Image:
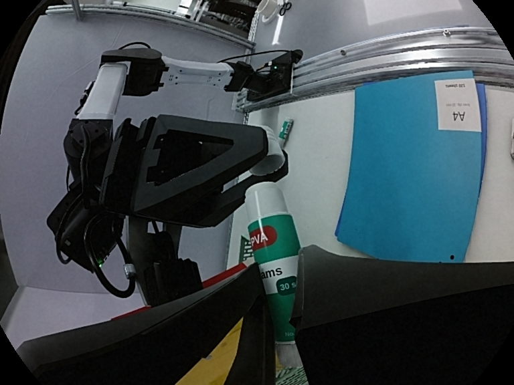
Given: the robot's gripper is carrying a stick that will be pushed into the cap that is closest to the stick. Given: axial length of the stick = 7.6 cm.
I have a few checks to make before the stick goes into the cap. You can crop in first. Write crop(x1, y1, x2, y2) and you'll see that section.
crop(170, 110, 420, 360)
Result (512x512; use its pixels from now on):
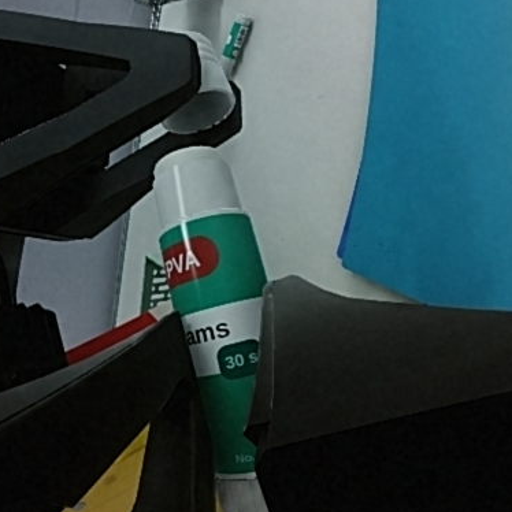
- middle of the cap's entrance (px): [198, 112]
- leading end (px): [187, 162]
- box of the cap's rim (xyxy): [165, 90, 231, 131]
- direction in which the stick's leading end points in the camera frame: [-0.21, -0.88, 0.43]
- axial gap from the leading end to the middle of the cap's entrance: 1.51 cm
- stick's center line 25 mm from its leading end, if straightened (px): [223, 269]
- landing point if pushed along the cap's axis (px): [169, 108]
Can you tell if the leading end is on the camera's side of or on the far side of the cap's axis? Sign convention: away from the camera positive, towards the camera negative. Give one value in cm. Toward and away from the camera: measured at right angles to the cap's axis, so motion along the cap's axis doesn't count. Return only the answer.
-0.64
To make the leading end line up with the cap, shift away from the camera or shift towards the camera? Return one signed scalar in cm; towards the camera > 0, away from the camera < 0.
-0.64
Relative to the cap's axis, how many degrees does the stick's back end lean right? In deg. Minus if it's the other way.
-4
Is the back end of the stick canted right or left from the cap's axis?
left
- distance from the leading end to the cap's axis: 0.91 cm
